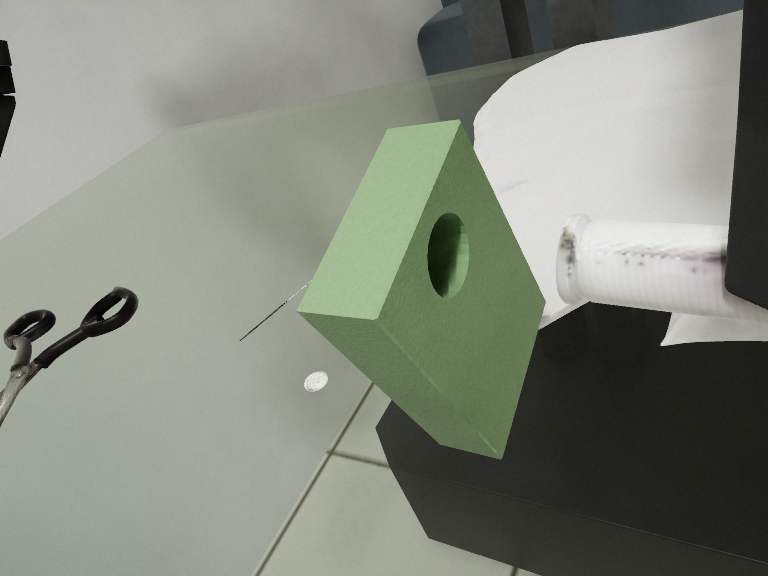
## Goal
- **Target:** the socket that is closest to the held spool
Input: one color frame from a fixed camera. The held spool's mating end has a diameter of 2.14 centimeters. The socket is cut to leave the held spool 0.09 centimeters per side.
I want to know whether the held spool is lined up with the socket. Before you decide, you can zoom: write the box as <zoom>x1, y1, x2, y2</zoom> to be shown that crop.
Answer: <zoom>358, 0, 768, 410</zoom>
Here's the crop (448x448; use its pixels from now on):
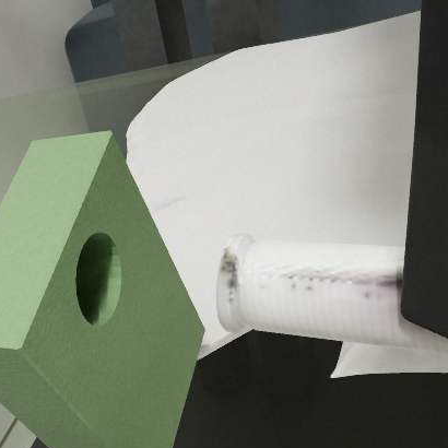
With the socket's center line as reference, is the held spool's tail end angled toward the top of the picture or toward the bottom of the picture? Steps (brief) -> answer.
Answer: Leading end at (230, 282)
30 mm back along its center line: (388, 295)
If it were straight, that would be at (389, 286)
The difference has a component of 8.2 px toward the bottom of the picture
At about 5.26 px/mm, that's 8.2 / 5.26 = 1.6 mm
Its tail end leans asin(1.6 / 30) = 3° that way, so its leading end points toward the top of the picture
Final answer: down
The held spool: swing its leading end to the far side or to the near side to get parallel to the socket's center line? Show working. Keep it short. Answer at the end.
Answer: If it were straight, the held spool would be seen about 73° from end-on
It's seen about 75° from end-on
Its tail end leans 75 - 73 = 2° to the far side, so its leading end points to the near side
Final answer: far side
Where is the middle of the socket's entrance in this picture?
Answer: (100, 279)
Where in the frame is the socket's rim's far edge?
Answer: (121, 279)
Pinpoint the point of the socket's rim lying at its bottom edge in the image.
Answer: (98, 326)
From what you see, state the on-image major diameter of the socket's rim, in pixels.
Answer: 94 px
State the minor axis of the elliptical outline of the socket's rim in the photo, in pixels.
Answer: 46 px
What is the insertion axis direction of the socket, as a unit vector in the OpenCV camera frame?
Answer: [-0.82, -0.06, 0.58]
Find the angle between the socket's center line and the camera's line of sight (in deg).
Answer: 61°
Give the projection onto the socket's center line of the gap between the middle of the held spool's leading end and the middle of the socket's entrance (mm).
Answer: 32.4 mm
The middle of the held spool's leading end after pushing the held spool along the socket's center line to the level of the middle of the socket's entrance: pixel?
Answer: (99, 279)
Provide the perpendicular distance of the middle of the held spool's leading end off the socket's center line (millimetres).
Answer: 0.5 mm
